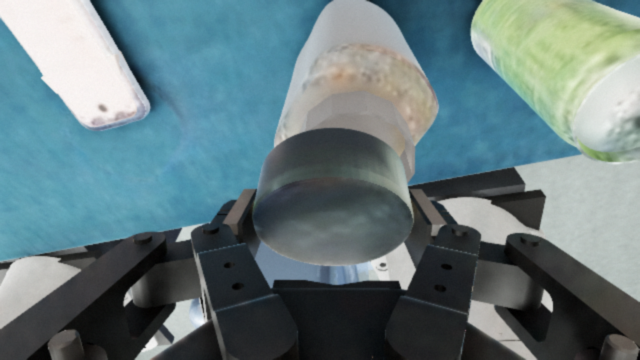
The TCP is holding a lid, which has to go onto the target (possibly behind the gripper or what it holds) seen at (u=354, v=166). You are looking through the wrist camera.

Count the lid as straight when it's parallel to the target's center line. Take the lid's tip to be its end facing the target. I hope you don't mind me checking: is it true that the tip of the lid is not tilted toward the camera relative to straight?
No

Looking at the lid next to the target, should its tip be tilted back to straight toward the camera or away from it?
Its tip should be tilted back away from the camera.

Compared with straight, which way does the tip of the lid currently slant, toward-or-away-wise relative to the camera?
Toward the camera

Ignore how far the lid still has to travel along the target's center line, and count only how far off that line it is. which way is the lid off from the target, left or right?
left
